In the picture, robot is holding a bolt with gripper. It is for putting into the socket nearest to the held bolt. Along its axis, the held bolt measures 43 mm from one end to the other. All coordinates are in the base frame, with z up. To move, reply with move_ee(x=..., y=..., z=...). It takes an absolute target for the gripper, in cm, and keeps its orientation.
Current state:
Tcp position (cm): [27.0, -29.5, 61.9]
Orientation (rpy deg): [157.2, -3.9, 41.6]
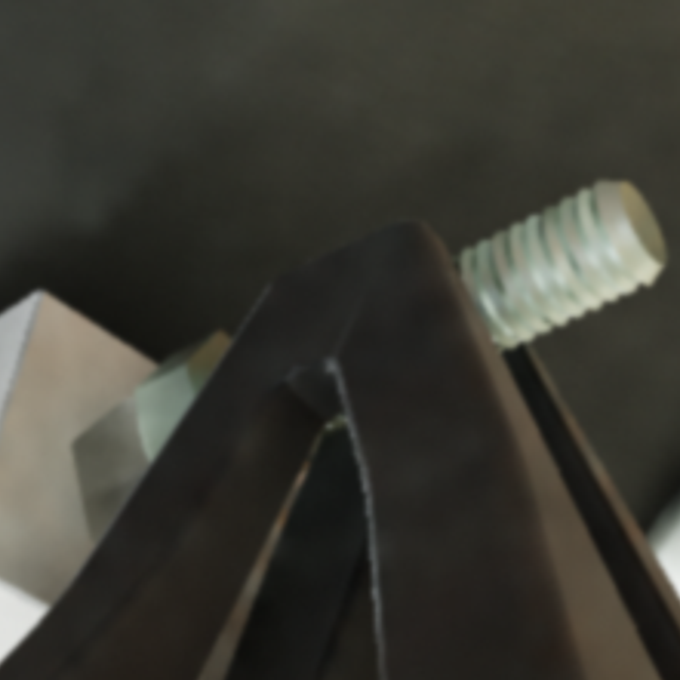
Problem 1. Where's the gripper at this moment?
[27.0, -29.5, 61.9]
